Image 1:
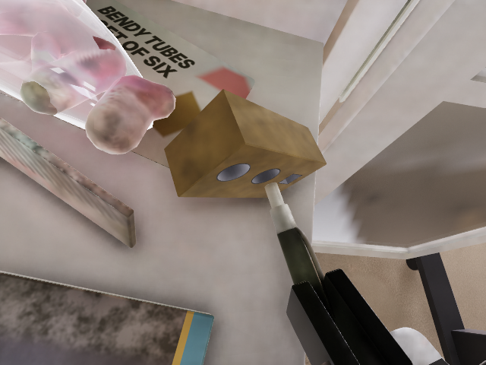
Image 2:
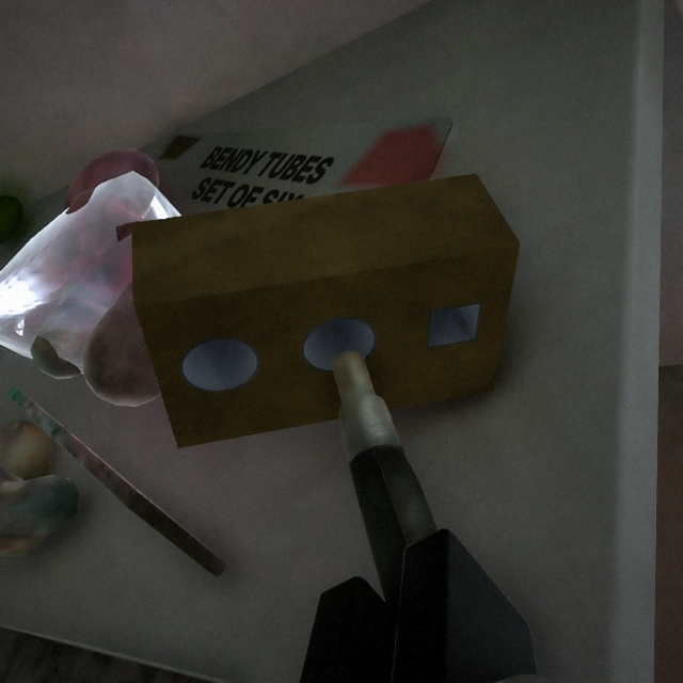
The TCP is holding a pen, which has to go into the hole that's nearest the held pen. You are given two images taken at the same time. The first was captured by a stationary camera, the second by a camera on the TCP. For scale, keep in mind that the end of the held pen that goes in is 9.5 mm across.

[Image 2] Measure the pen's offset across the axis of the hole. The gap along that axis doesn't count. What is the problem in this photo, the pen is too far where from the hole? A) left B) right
B

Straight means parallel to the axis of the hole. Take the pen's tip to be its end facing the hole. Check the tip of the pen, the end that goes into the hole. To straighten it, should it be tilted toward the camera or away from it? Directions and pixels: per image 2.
Away from it
